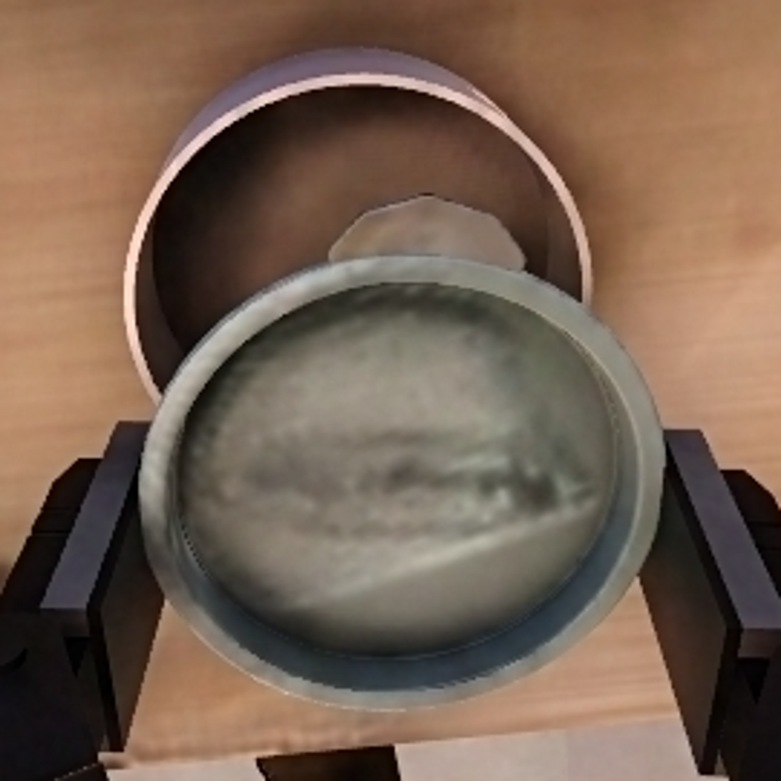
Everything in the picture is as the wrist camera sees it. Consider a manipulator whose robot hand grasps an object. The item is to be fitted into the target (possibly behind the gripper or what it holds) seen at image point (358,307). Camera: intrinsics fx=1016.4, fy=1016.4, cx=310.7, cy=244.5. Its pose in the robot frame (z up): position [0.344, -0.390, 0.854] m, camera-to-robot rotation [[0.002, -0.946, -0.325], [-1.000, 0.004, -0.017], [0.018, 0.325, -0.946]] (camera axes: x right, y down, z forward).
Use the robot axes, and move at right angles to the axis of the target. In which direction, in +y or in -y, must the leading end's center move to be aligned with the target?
+y
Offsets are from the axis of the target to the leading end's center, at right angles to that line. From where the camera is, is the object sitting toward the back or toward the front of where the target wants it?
back
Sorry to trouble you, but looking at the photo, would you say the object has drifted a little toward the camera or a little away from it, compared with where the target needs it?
away
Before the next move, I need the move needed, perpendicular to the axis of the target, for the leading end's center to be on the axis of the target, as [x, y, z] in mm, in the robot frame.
[19.5, 4.8, 0.0]
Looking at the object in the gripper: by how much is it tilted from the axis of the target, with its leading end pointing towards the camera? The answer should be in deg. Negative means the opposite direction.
1.0
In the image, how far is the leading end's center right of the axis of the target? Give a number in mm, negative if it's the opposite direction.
1.3
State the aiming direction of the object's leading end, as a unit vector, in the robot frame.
[0.01, 0.02, -1.00]
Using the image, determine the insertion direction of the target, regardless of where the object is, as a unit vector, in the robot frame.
[0.00, 0.00, -1.00]
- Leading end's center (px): (396, 467)
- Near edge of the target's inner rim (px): (319, 85)
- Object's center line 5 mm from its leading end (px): (401, 488)
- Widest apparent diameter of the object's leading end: 429 px
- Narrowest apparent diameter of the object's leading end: 370 px
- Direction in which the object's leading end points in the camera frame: [-0.04, -0.34, 0.94]
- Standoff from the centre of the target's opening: 7.8 mm
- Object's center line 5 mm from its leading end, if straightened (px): (400, 487)
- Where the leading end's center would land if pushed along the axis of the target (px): (391, 437)
